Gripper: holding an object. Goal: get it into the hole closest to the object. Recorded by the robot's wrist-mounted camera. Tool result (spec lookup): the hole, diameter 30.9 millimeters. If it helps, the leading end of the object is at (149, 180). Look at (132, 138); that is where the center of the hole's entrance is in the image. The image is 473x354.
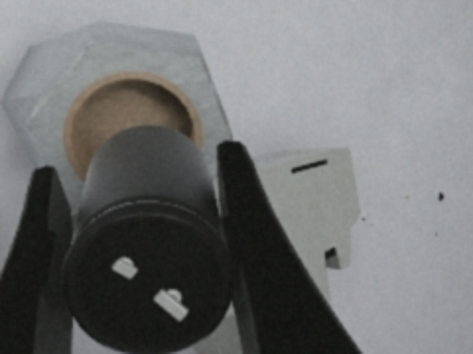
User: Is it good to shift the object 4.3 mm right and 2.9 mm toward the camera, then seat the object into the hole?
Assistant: No. That move goes the wrong way. Shift the object 4.3 mm left and 2.9 mm toward the camera. Then push it straight in.
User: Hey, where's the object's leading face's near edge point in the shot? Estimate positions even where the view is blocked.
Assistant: (152, 122)
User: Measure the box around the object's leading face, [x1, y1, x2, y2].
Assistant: [88, 123, 210, 235]
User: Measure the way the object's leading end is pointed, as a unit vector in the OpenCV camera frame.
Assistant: [0.02, -0.29, 0.96]
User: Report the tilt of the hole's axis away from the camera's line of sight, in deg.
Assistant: 21 degrees
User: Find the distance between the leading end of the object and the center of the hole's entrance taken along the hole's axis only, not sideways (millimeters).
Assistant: 18.7 mm
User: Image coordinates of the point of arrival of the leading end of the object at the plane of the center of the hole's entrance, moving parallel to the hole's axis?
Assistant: (149, 150)
